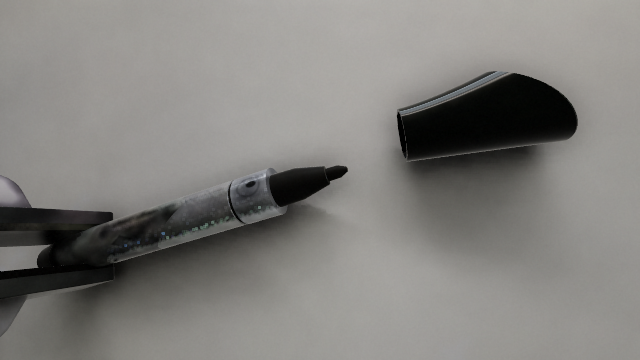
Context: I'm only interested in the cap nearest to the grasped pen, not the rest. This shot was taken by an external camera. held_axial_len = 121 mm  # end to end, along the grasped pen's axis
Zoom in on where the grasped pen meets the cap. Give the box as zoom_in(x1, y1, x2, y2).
zoom_in(230, 40, 450, 260)
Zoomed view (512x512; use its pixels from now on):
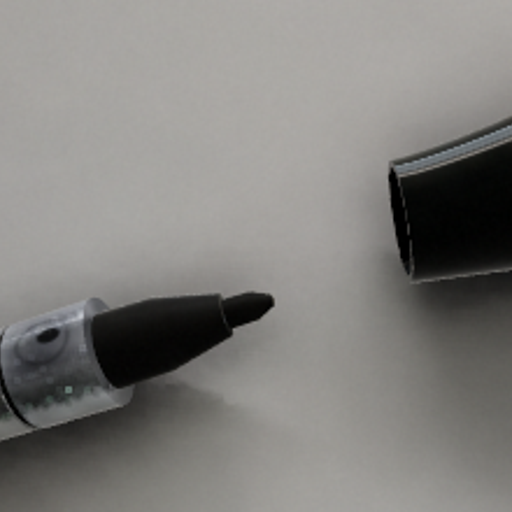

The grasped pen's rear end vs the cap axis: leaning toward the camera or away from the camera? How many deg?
Toward, 2°

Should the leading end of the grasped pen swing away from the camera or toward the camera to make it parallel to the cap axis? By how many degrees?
Toward, 2°

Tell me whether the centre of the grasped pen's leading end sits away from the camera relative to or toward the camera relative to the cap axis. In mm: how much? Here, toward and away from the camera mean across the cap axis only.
Can't tell exactly from this view: probably between 5 mm toward and 5 mm away. A closer look or another angle would help.

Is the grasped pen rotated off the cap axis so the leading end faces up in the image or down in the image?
Up

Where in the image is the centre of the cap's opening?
[400, 222]

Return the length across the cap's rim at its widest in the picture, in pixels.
109 px

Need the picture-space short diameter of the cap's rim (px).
12 px

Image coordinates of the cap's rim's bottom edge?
[409, 275]

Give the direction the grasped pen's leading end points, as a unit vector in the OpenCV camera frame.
[0.94, -0.29, -0.19]

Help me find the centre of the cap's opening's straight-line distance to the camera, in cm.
8.0 cm

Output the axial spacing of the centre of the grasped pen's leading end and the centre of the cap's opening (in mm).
17 mm

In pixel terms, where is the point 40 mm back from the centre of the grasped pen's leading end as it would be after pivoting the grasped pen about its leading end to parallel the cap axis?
[5, 348]

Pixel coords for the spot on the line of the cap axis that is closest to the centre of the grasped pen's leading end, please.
[267, 249]

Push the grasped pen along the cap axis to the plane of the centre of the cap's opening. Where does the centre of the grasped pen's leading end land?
[410, 274]
